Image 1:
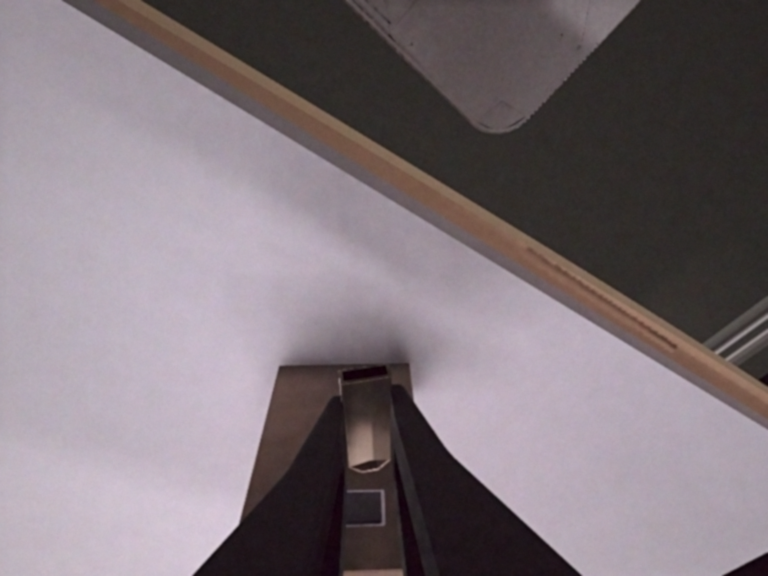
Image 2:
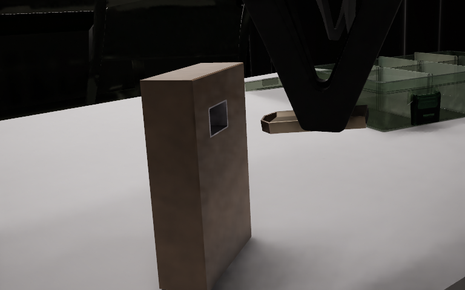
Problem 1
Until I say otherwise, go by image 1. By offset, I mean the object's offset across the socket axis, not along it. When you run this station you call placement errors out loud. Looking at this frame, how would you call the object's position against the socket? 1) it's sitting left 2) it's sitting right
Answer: 2
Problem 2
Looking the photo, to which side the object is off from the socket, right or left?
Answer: Right
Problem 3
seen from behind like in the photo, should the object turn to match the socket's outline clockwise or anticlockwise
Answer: clockwise
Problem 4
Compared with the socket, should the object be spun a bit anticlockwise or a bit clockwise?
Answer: clockwise
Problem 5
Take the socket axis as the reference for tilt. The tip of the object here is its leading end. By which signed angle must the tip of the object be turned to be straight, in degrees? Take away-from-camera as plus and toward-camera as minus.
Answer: -4.9°
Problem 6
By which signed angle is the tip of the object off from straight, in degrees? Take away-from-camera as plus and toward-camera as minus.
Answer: +4.9°
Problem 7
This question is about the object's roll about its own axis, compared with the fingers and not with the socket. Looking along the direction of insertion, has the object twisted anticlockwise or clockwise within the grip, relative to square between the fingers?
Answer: anticlockwise
